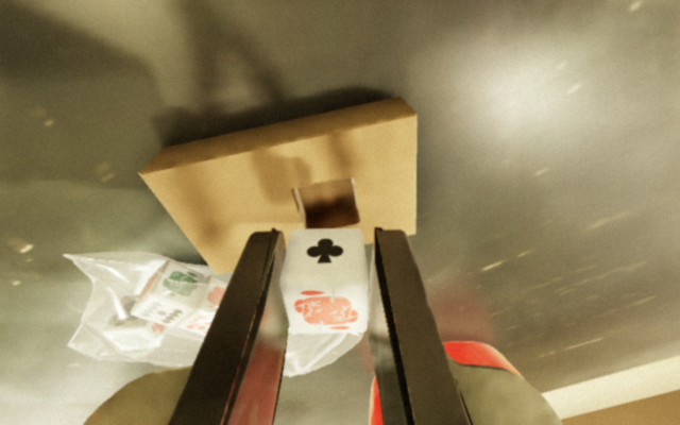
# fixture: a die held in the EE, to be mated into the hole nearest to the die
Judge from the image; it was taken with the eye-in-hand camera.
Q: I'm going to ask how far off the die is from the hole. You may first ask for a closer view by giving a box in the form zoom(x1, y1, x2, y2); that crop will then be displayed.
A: zoom(180, 140, 440, 400)
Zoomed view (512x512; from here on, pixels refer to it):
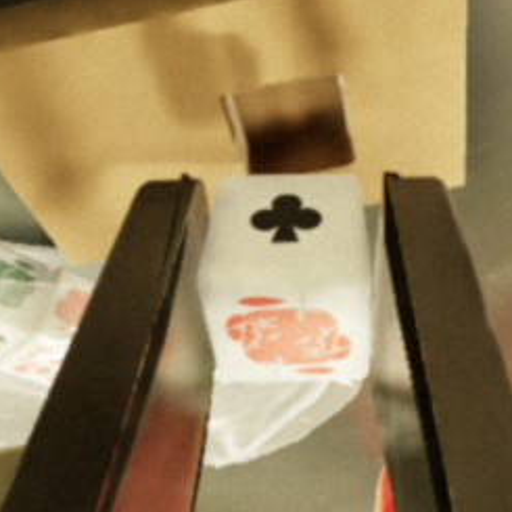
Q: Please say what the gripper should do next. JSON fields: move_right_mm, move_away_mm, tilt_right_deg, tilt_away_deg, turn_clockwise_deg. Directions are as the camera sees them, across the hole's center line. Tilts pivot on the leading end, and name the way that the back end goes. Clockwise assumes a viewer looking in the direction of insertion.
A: {"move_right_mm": 1.2, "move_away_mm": -0.3, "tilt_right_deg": 6, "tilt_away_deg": 5, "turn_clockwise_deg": -8}
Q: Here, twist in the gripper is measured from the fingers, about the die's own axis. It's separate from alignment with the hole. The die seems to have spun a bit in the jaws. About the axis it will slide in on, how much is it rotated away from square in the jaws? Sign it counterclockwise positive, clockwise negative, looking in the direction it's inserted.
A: 2°
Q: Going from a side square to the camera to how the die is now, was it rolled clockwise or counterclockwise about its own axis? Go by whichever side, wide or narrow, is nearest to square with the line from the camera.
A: counterclockwise
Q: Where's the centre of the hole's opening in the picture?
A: [291, 131]
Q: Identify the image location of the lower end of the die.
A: [293, 223]
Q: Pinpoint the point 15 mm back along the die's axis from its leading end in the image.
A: [287, 330]
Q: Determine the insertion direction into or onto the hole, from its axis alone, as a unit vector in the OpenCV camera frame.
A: [-0.11, -0.62, 0.78]
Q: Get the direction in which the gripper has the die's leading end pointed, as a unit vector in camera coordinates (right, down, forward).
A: [0.00, -0.56, 0.83]
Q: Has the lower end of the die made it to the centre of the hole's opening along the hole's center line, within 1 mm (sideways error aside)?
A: no
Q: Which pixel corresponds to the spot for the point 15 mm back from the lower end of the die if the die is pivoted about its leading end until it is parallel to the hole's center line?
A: [305, 336]
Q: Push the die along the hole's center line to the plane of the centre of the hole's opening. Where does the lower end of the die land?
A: [283, 134]
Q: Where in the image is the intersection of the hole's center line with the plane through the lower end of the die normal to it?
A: [302, 220]
